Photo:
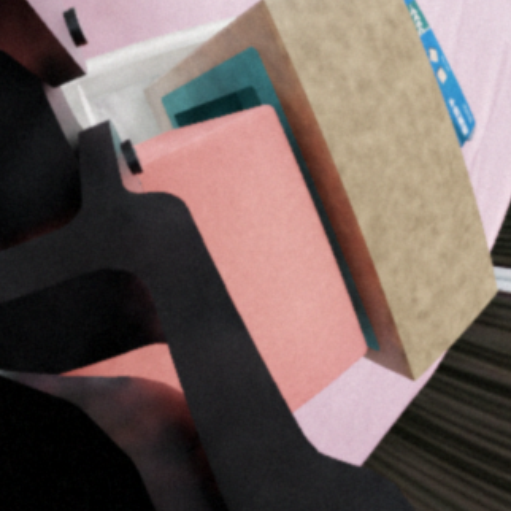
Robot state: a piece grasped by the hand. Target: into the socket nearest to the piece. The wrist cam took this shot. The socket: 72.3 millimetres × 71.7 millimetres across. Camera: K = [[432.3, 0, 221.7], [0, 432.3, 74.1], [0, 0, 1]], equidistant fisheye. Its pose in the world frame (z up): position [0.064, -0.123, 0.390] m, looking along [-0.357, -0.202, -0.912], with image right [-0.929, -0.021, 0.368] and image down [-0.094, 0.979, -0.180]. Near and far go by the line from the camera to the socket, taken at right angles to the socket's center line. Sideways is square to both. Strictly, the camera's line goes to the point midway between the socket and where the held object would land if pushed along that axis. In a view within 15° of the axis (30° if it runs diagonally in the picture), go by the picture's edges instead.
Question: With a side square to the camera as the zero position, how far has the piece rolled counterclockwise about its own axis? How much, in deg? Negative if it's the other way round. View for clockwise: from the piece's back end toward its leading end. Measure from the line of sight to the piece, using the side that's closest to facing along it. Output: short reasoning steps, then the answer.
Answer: Across its leading end, its midline runs from (209, 119) to (295, 317)
Square to the camera, that would run from (196, 129) to (316, 322)
So it's rolled about 20° clockwise
Final answer: -20

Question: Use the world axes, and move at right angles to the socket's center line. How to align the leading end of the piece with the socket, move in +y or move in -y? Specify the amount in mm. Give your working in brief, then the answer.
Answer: Move down in the image ≈ -6.9 mm, along [-0.43, 0.85, 0.32]
Move away from the camera ≈ 10.9 mm, along [-0.14, 0.28, -0.95]
y: -6.9 × 0.85 + 10.9 × 0.28 = -2.8 mm
Final answer: -y, 2.8 mm

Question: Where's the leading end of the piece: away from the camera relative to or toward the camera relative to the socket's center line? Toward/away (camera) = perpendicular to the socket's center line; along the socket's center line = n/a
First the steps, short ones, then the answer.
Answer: Leading end at (255, 226), socket at (248, 204)
Gap along the axis ≈ 5.5 mm
Pushed straight in, it lands at (270, 217)
Its miss has a component of 12.3 px toward the camera
Scale that way ≈ 1.12 px/mm
Offset = 12.3 / 1.12 = 11.0 mm
Final answer: Toward

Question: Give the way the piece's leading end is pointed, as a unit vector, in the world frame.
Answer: [-0.90, -0.43, -0.07]

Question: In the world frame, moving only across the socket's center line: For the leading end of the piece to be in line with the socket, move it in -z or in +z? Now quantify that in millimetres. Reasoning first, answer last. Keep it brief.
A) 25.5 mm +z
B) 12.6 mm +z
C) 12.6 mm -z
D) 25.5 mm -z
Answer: Move down in the image ≈ -6.9 mm, along [-0.43, 0.85, 0.32]
Move away from the camera ≈ 10.9 mm, along [-0.14, 0.28, -0.95]
z: -6.9 × 0.32 + 10.9 × -0.95 = -12.6 mm
Final answer: C

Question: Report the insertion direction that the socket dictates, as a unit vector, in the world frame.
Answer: [-0.89, -0.45, 0.00]

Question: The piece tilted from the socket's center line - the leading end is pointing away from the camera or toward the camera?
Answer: Away

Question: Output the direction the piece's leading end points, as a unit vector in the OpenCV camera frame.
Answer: [0.82, -0.33, 0.47]

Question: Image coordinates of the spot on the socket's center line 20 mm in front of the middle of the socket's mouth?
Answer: (195, 234)
